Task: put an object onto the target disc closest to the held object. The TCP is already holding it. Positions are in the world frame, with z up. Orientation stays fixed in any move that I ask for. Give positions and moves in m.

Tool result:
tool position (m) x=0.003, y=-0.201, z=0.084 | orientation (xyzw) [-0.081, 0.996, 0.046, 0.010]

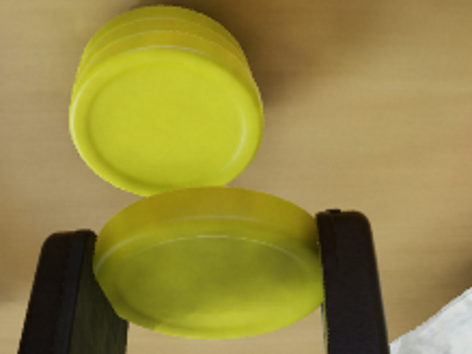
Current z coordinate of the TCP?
0.084 m

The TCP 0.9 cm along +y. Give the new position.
x=0.003, y=-0.192, z=0.084
